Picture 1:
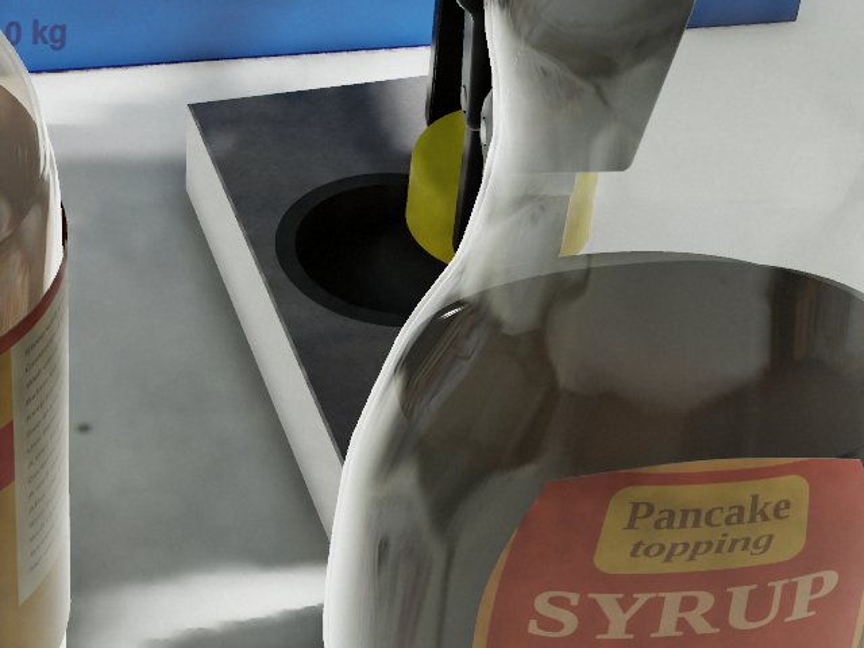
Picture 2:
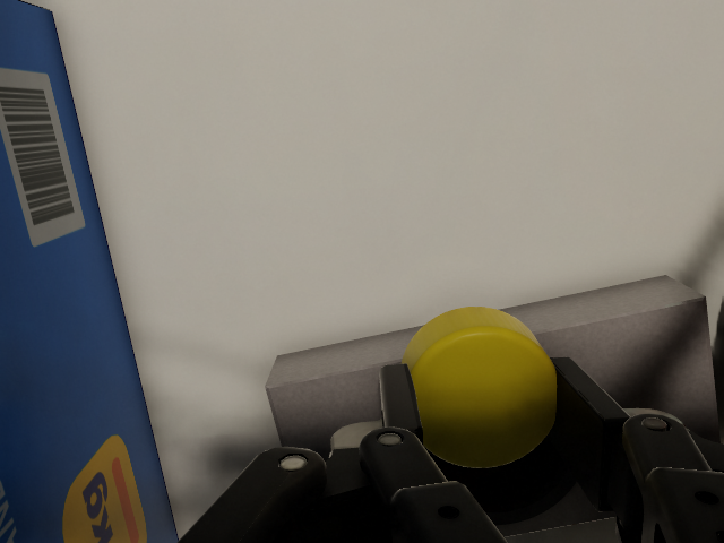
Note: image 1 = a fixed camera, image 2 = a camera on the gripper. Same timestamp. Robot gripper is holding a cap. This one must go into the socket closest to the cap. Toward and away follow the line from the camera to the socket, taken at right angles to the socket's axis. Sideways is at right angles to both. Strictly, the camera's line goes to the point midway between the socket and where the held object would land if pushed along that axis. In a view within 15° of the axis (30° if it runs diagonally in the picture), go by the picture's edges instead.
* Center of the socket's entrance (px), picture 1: x=399, y=247
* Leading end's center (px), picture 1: x=498, y=218
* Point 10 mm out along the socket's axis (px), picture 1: x=402, y=209
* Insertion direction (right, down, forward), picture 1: [-0.08, 0.76, 0.64]
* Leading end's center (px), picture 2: x=472, y=374
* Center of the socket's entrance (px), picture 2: x=497, y=445
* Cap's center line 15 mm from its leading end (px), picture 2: x=480, y=399
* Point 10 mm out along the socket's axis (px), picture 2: x=504, y=464
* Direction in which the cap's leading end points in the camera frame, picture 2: [0.02, -0.27, 0.96]
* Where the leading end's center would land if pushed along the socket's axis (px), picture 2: x=471, y=373
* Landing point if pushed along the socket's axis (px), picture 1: x=498, y=222
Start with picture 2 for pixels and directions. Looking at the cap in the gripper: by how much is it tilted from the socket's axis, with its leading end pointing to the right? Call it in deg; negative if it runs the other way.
0.9
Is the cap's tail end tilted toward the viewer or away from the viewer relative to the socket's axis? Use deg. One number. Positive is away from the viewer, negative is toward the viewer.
1.4
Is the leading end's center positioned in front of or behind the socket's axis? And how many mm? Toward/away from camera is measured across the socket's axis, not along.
In front, 24 mm
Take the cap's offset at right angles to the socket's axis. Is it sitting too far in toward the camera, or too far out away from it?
Too far in toward the camera
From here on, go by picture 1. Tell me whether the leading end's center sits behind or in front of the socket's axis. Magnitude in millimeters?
Behind, 12 mm
